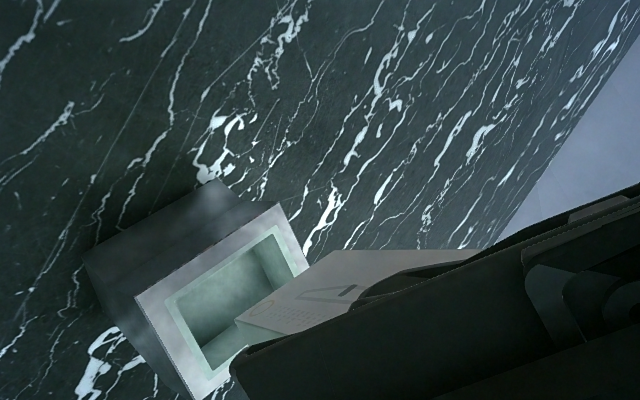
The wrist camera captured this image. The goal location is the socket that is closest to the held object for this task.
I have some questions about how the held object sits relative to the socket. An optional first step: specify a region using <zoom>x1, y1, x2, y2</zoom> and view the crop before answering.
<zoom>110, 90, 420, 400</zoom>
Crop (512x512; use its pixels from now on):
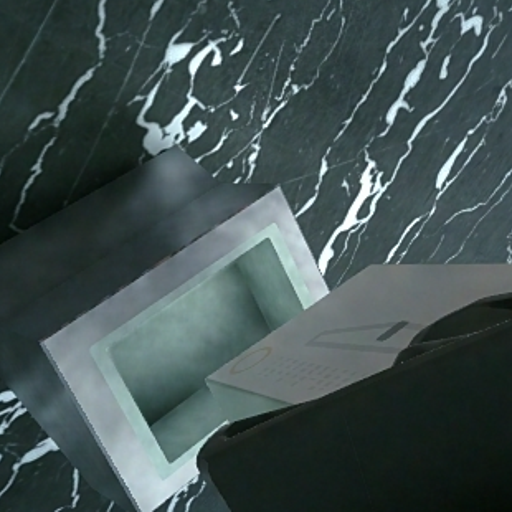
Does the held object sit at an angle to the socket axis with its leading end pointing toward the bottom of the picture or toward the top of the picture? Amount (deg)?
down, 1°
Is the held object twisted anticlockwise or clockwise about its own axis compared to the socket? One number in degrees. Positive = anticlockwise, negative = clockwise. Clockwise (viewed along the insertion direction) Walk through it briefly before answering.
Across its leading end, its midline runs from (237, 439) to (401, 319)
Matched to the socket, that would run from (237, 439) to (401, 319)
So it's rolled about 0°
=> 0
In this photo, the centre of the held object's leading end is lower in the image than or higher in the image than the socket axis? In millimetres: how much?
lower, 0.5 mm
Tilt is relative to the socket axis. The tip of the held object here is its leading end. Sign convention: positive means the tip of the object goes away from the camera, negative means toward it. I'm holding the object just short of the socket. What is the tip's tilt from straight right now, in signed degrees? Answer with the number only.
10
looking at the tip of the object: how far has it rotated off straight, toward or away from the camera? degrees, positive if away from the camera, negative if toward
+10°
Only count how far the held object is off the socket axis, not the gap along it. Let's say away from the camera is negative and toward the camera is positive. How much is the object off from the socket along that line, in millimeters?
-10.4 mm
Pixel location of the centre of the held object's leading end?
(323, 376)
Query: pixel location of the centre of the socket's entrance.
(220, 346)
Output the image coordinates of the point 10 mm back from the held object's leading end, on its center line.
(340, 380)
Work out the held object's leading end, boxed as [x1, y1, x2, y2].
[202, 263, 431, 497]
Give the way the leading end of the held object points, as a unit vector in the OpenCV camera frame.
[-0.44, 0.07, 0.90]
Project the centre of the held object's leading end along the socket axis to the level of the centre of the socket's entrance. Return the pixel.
(251, 357)
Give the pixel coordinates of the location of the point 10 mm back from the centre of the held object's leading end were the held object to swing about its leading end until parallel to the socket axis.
(346, 383)
